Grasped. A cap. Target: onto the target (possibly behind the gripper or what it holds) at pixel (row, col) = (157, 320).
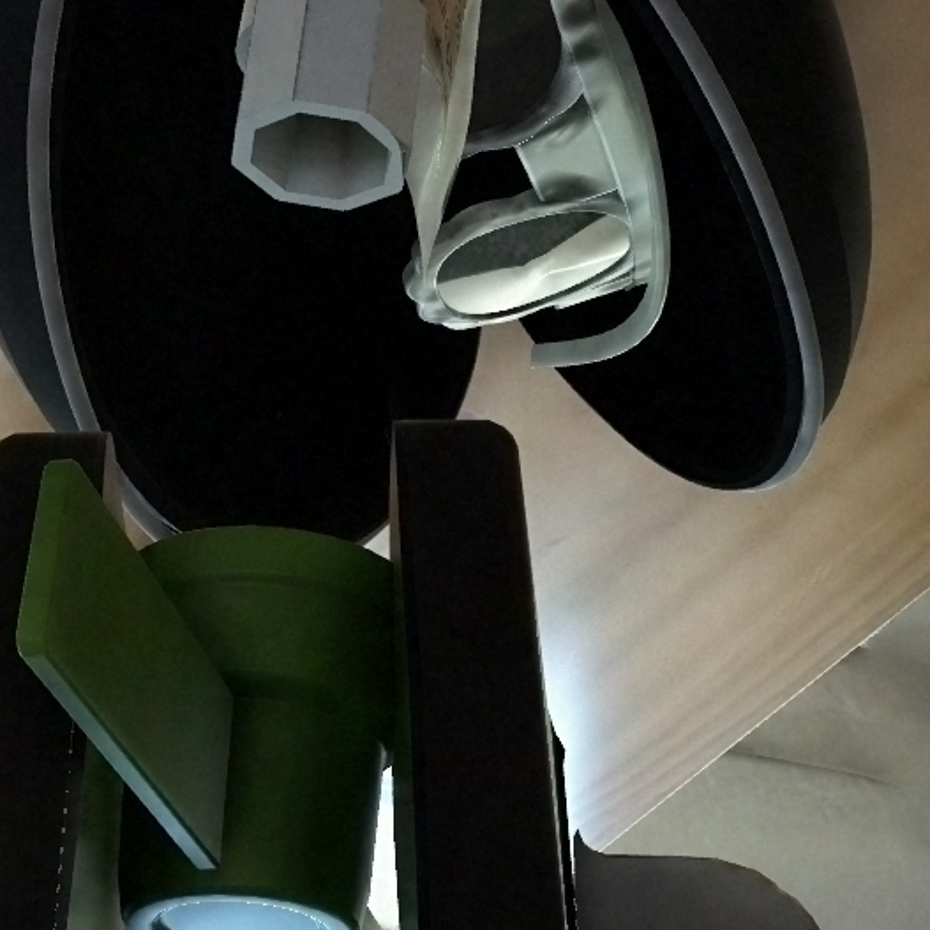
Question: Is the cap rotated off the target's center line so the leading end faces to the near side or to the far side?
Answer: Far side
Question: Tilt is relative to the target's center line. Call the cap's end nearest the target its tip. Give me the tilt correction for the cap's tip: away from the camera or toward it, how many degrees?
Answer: Toward the camera, 4.0°
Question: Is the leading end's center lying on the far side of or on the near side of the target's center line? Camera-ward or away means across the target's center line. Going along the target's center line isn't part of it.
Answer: Near side
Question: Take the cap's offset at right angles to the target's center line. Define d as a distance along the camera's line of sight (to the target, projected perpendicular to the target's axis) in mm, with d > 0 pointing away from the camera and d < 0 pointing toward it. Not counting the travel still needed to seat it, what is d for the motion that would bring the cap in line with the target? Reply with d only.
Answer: 3.5
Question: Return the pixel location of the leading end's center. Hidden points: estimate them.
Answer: (269, 595)
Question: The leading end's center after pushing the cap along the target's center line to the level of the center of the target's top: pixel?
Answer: (328, 128)
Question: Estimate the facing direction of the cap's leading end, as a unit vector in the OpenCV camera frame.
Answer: [0.05, -0.85, 0.53]
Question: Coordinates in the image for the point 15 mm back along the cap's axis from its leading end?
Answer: (245, 841)
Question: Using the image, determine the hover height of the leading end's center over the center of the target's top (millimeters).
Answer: 33.4 mm
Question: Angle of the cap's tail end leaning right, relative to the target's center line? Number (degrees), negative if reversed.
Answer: 1.5
